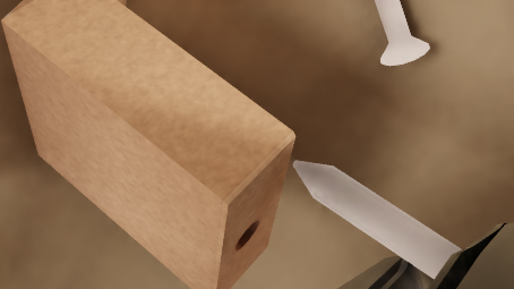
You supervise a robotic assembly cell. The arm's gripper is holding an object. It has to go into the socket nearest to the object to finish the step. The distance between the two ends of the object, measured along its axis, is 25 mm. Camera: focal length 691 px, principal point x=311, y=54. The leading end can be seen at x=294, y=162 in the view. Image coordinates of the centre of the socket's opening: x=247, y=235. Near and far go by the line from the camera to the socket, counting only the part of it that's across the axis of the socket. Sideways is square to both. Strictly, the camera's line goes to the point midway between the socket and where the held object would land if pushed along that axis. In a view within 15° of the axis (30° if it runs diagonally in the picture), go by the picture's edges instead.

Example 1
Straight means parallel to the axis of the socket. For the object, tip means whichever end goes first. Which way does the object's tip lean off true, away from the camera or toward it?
Away
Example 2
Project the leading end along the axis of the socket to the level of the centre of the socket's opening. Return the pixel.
x=279, y=151
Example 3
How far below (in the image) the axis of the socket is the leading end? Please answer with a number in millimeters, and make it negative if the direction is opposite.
-11
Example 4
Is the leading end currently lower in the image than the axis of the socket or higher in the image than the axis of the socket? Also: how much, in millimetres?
Higher, 11 mm
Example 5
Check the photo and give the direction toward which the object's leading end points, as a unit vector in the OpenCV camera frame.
[-0.81, -0.48, 0.34]
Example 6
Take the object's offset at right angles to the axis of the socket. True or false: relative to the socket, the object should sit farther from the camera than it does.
True
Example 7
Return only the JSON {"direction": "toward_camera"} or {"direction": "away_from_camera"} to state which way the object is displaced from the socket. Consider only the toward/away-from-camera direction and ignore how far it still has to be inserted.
{"direction": "toward_camera"}
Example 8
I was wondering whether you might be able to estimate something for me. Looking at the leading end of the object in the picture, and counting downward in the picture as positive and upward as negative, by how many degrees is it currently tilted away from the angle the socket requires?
+3°
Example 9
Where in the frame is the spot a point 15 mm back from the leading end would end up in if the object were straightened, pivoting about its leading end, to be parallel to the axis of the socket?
x=400, y=243
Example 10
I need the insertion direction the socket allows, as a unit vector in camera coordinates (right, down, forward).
[-0.79, -0.55, 0.29]
